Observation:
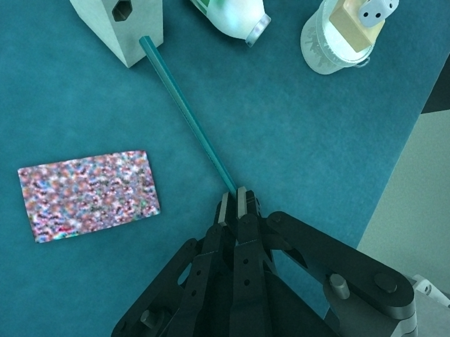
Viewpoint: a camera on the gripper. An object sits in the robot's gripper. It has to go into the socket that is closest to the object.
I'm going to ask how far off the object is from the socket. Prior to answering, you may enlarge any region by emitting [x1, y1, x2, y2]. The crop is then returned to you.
[100, 0, 210, 110]
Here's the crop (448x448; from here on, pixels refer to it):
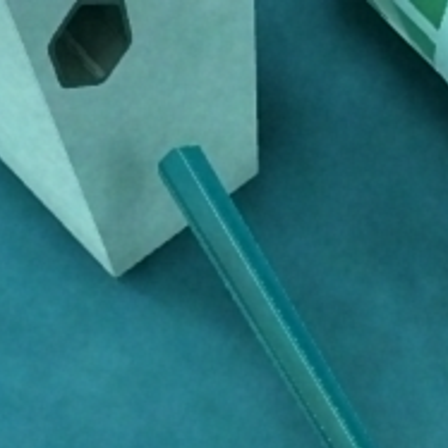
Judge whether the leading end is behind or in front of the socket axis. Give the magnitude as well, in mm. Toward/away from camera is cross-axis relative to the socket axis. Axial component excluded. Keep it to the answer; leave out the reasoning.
9.7 mm behind
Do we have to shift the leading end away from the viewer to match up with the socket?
no
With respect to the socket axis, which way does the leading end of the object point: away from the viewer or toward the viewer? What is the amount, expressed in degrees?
6.2° toward
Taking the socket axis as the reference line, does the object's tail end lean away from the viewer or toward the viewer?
away
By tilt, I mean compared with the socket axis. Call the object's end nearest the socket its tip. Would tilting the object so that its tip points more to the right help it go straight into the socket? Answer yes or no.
no
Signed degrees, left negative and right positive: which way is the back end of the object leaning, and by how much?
-13.1°
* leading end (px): [177, 156]
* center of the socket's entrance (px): [91, 44]
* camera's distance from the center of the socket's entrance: 13.0 cm
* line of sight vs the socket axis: 58.1°
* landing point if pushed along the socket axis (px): [120, 92]
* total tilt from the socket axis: 14.5°
